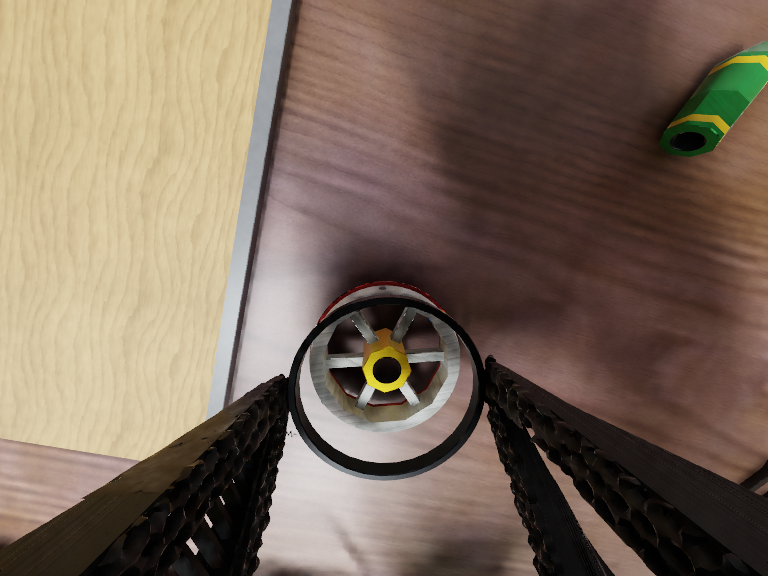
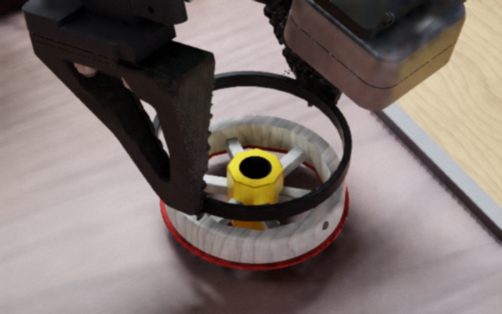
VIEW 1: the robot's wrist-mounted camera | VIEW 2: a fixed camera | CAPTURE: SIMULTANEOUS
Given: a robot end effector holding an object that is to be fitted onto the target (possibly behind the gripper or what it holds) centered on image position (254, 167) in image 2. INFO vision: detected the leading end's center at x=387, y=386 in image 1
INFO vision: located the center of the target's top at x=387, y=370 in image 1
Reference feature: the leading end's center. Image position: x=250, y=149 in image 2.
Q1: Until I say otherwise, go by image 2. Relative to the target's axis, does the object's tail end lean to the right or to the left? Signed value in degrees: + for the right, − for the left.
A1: 1
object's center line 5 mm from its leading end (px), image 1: x=388, y=393
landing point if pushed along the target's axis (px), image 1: x=386, y=376
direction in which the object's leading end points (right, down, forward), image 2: [-0.04, 0.72, 0.70]
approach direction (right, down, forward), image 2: [-0.02, 0.71, 0.70]
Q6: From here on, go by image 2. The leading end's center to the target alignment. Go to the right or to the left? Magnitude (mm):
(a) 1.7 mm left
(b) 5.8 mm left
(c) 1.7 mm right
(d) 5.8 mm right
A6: c
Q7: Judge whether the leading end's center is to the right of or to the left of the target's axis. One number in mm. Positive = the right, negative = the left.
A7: -1.7
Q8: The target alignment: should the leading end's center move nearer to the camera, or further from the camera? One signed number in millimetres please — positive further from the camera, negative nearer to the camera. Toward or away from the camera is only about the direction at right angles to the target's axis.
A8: -2.1
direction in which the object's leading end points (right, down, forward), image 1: [-0.04, -0.16, 0.99]
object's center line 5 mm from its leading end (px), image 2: x=251, y=139
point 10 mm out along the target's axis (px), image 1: x=388, y=383
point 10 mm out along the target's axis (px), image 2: x=255, y=147
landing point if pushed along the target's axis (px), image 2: x=250, y=163
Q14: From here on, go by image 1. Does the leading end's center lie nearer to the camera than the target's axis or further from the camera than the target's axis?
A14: further
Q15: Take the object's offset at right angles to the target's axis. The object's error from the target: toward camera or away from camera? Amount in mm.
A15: Away from camera, 2.6 mm.
